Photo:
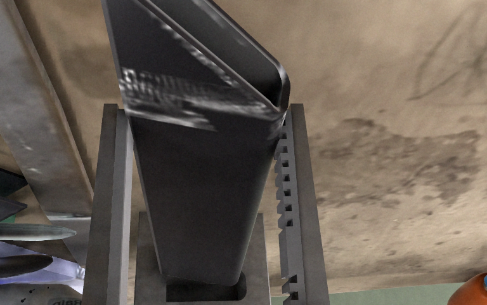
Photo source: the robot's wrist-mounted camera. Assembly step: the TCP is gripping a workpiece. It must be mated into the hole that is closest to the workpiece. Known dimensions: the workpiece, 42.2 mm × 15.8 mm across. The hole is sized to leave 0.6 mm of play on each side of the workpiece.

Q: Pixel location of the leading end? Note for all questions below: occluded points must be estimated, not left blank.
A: [201, 266]

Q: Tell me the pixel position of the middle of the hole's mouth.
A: [206, 285]

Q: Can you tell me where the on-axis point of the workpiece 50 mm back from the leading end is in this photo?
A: [203, 233]

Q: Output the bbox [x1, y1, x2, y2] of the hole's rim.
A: [165, 269, 247, 302]

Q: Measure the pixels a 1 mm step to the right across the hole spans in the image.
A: 1.8

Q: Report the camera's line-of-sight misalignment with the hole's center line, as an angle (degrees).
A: 16.2°

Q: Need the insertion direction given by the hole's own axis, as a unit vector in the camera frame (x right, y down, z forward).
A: [-0.16, 0.51, 0.84]

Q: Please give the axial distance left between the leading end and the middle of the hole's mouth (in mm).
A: 2.5 mm

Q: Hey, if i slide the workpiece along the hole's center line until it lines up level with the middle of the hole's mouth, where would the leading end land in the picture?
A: [201, 267]

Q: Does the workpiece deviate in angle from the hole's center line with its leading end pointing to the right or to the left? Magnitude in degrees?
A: right, 4.1°

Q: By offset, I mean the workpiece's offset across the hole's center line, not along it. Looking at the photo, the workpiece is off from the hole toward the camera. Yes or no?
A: No

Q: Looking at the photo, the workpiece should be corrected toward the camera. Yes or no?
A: Yes

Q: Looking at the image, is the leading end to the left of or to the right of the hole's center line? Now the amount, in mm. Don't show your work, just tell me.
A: left, 5.8 mm

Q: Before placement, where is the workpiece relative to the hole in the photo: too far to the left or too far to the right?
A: It's too far to the left.

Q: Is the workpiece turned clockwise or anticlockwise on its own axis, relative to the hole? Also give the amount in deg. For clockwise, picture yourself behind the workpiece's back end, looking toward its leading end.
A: clockwise, 12.2°

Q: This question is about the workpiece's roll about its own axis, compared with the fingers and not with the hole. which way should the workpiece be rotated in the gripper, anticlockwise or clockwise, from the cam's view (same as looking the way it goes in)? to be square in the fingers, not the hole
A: anticlockwise

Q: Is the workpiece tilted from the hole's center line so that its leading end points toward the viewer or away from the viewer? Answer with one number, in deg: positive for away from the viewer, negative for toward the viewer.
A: 1.7
